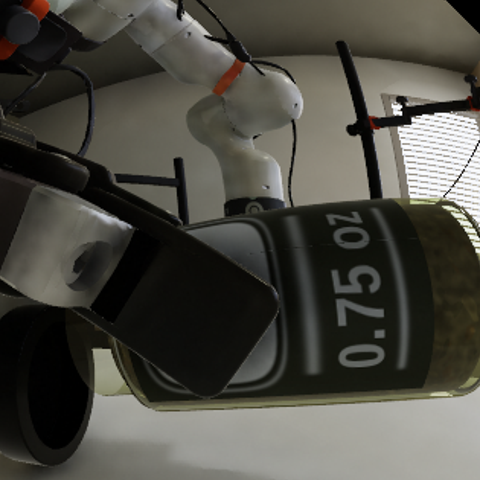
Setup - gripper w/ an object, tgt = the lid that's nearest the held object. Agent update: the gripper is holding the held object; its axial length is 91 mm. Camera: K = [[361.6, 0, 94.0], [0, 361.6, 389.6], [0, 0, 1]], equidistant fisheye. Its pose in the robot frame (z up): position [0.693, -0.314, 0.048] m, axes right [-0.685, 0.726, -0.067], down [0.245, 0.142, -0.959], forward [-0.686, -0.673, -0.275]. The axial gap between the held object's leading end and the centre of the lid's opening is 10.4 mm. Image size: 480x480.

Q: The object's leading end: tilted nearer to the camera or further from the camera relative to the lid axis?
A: Further
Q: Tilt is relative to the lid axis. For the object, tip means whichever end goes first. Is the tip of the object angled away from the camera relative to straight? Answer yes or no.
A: yes
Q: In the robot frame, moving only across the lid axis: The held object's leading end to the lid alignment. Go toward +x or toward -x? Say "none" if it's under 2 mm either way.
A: +x
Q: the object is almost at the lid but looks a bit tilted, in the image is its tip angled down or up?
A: its tip is angled down.
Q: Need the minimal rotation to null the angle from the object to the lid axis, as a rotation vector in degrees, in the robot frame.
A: [-8, -3, 6]
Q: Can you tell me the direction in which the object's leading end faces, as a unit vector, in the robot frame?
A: [0.24, -0.96, -0.13]
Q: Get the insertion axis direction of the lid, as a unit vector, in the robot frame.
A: [0.35, -0.94, 0.01]
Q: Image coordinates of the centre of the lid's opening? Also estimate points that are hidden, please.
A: (63, 385)
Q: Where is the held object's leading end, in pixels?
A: (103, 330)
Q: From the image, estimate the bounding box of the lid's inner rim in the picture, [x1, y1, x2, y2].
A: [27, 320, 89, 448]
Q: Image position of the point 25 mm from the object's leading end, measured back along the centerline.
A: (194, 318)
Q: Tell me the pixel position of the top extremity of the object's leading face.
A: (98, 268)
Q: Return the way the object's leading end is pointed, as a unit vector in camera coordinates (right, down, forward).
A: [-0.86, 0.05, 0.52]
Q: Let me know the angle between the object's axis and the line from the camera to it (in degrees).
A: 61°
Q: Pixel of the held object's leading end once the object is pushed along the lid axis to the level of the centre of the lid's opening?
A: (68, 331)
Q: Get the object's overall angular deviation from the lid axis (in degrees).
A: 10°
